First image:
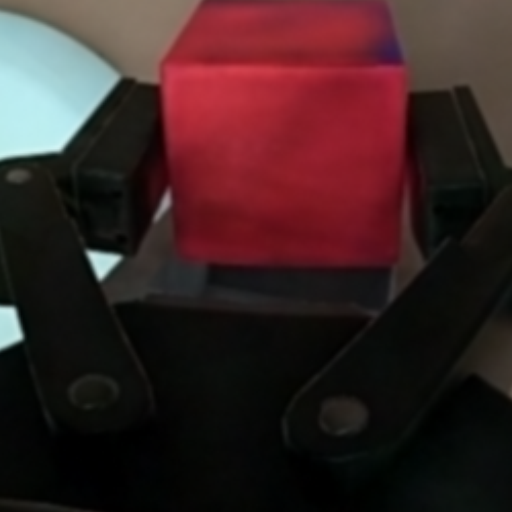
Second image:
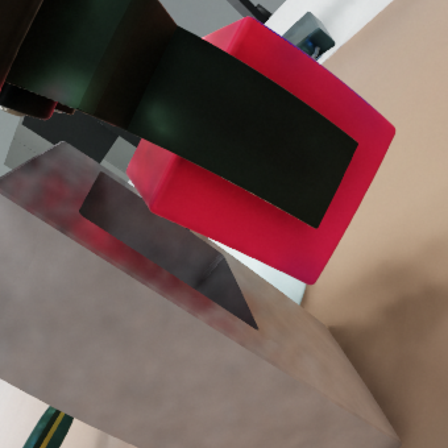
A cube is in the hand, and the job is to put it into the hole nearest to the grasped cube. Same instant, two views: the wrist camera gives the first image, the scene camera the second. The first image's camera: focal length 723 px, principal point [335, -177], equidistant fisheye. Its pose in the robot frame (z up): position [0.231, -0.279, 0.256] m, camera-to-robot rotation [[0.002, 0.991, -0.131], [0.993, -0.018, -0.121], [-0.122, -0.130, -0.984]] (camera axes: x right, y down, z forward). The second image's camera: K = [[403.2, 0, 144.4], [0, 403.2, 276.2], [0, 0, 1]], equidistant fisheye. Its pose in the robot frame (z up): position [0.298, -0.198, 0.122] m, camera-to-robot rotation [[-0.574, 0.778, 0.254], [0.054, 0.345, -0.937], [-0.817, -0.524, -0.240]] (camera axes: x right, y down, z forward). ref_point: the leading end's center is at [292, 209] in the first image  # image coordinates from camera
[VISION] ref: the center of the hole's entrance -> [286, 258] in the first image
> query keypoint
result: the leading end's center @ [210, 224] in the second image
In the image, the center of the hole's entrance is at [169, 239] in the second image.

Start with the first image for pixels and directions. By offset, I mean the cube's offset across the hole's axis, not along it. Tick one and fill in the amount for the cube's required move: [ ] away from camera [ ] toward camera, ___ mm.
Toward camera, 7 mm
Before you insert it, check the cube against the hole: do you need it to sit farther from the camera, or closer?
Closer
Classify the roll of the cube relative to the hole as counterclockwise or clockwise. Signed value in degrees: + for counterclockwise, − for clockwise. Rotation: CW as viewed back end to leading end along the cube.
+7
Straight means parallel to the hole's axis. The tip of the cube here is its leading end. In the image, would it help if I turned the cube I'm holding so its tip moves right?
No
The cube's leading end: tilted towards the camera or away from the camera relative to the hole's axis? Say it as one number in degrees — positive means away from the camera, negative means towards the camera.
+9
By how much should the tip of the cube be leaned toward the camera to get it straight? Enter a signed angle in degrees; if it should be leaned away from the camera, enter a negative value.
9°
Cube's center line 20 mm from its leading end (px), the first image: [291, 140]
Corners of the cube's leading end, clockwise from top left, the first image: [210, 160], [385, 162], [400, 268], [175, 263]
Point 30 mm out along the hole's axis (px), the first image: [296, 147]
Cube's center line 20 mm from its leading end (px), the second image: [242, 163]
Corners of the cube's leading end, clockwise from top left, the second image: [123, 174], [247, 231], [314, 289], [147, 212]
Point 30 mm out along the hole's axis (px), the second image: [233, 156]
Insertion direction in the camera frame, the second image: [-0.58, 0.74, 0.34]
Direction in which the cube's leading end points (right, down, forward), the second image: [-0.43, 0.85, 0.31]
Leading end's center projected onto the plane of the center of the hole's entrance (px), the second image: [189, 251]
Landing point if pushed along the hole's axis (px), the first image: [289, 246]
